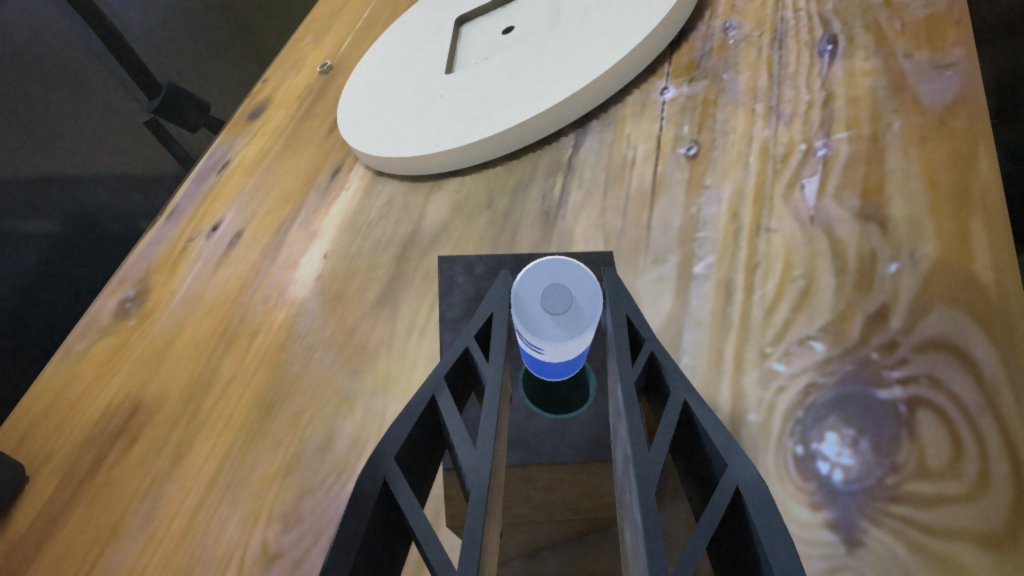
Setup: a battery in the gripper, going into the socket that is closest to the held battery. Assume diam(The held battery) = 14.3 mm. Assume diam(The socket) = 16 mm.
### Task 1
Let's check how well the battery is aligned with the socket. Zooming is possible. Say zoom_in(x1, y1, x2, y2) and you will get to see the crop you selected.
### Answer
zoom_in(330, 150, 680, 500)
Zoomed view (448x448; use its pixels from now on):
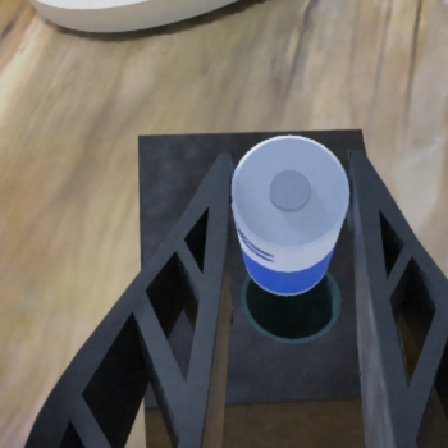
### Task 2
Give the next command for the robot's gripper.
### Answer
Swing the battery's tail end 23 deg to the far side, pivoting on its leading end. Shift the battery 2.2 mm right and 1.3 mm to the near side. Then slide it straight in.
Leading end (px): (286, 253)
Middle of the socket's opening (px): (291, 297)
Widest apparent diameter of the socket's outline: 91 px
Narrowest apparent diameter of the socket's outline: 79 px
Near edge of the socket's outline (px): (283, 338)
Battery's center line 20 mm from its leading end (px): (287, 233)
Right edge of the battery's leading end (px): (329, 261)
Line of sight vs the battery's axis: 9 deg
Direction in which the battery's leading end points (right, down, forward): [0.05, 0.23, 0.97]
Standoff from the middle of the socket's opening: 12.2 mm
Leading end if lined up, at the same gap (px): (298, 262)
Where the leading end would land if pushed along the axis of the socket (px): (280, 289)
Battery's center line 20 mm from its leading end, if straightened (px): (298, 184)
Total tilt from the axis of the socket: 23 deg
